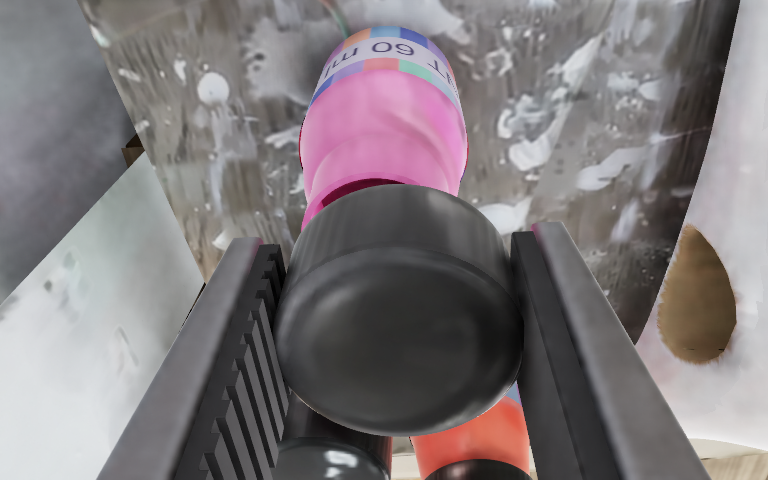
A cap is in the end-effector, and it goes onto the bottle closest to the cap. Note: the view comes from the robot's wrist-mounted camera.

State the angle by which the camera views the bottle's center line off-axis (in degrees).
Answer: 33
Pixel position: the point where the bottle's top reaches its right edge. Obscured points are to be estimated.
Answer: (454, 243)
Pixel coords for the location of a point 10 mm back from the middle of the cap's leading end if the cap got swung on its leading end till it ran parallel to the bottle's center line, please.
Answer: (399, 322)
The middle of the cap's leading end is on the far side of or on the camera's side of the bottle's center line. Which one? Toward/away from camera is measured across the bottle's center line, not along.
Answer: camera's side
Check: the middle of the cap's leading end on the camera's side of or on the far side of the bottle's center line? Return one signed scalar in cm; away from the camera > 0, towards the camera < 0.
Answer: -0.18
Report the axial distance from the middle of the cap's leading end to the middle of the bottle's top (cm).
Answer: 1.43
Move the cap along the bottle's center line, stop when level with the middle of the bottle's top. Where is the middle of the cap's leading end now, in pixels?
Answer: (400, 233)
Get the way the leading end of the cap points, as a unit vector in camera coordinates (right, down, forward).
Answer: [0.03, -0.54, 0.84]
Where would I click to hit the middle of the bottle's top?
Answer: (377, 240)
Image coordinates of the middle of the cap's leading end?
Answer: (399, 281)
